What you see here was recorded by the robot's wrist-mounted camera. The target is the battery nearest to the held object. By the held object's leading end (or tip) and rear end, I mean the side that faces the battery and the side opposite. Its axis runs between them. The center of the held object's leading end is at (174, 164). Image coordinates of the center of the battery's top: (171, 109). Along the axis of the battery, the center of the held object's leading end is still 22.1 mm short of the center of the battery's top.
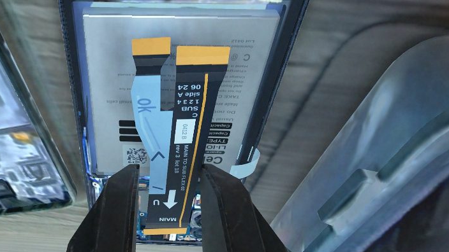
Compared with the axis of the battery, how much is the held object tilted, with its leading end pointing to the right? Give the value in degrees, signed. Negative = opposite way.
0

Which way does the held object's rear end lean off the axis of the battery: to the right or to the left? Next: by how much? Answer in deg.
0°

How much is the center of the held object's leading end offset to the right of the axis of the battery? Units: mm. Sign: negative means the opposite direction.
0.1

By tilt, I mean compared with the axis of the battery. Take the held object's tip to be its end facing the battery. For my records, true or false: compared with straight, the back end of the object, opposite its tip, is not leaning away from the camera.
False

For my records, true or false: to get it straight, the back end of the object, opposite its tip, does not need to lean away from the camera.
True

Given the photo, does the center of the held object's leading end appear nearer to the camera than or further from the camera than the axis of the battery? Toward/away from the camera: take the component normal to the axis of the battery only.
Further
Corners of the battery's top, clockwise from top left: (79, 13), (282, 13), (233, 175), (98, 172)
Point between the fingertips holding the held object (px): (169, 169)
